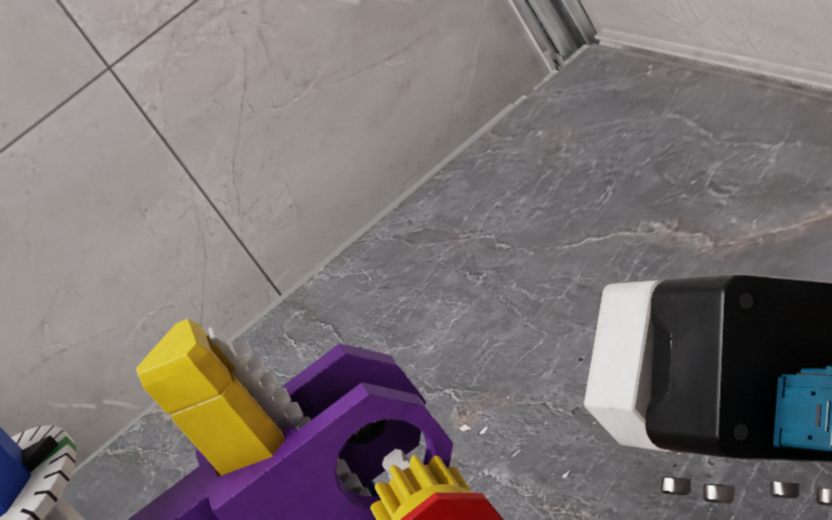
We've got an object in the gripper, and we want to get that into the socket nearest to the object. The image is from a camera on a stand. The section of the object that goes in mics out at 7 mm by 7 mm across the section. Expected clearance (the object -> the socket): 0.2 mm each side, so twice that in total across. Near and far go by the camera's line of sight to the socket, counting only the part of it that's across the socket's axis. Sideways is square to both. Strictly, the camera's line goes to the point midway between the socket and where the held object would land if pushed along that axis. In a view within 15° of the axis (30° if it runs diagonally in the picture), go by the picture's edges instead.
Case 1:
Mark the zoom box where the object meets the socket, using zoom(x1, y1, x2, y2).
zoom(300, 350, 470, 520)
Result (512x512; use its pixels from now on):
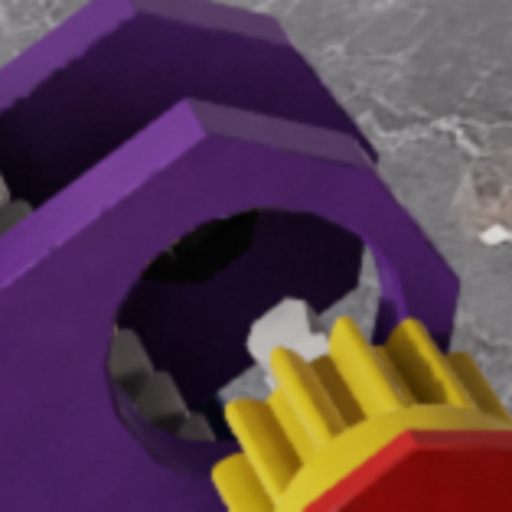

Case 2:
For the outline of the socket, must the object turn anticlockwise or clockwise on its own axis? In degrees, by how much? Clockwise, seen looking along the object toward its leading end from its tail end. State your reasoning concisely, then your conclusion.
Across its leading end, its midline runs from [259, 342] to [303, 308]
Matched to the socket, that would run from [259, 341] to [304, 308]
So it's rolled about 1° anticlockwise
Answer: 1° clockwise

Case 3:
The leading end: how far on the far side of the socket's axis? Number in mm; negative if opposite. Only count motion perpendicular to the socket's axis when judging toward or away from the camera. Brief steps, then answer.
Leading end at [281, 325], socket at [185, 214]
Gap along the axis ≈ 22.5 mm
Pushed straight in, it lands at [223, 219]
Its miss has a component of 22.2 px further from the camera
Scale that way ≈ 8.55 px/mm
Offset = 22.2 / 8.55 = 2.6 mm
Answer: 2.6
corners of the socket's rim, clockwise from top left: [134, 211], [196, 167], [236, 218], [175, 262]
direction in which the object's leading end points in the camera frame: [-0.30, -0.36, 0.88]
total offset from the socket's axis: 4.0 mm
